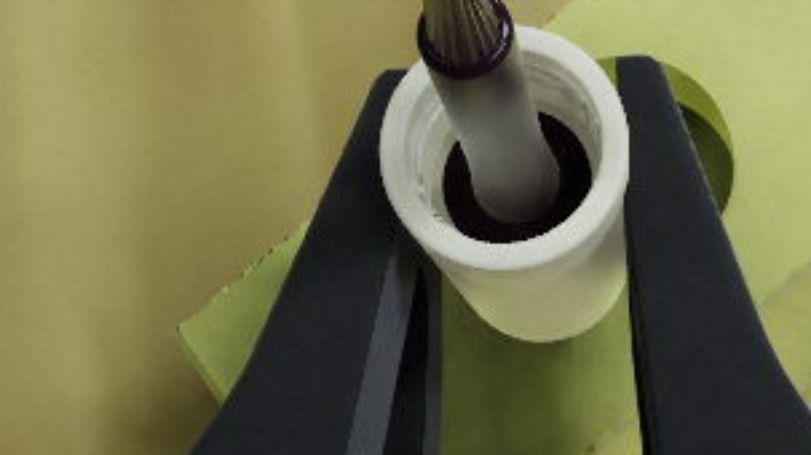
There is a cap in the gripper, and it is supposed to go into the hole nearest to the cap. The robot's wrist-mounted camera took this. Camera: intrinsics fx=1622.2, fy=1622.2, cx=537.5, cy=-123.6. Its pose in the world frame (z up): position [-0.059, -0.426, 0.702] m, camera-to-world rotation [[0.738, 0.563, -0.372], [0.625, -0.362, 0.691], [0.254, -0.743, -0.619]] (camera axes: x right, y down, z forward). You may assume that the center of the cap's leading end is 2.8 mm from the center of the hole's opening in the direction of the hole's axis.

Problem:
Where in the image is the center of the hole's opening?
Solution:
[624, 163]

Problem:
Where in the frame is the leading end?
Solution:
[542, 252]

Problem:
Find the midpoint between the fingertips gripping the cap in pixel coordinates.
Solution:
[523, 98]

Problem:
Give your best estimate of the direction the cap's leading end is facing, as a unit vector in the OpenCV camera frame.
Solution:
[0.07, 0.39, 0.92]

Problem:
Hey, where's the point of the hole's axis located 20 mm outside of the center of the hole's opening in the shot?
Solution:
[603, 125]

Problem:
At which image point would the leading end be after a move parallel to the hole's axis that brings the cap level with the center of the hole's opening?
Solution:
[546, 255]

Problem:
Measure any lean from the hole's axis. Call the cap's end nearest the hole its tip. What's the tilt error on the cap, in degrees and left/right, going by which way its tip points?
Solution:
4° left

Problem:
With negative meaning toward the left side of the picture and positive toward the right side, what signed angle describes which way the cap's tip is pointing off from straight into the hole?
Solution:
-4°

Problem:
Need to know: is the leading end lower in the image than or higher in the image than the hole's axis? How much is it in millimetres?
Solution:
8.3 mm lower

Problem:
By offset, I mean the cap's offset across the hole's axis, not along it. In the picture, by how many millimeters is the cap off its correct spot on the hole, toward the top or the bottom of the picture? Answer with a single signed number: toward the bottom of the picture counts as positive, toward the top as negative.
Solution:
+8.3 mm

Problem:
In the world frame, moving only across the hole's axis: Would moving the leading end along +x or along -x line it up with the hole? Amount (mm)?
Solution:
0.1 mm +x

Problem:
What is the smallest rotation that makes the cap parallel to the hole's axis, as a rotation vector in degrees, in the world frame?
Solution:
[6, 0, 0]

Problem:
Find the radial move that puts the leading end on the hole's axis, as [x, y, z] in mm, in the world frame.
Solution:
[0.1, 8.7, 6.9]

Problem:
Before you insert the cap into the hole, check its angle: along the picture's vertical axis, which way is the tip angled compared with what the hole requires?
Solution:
Down
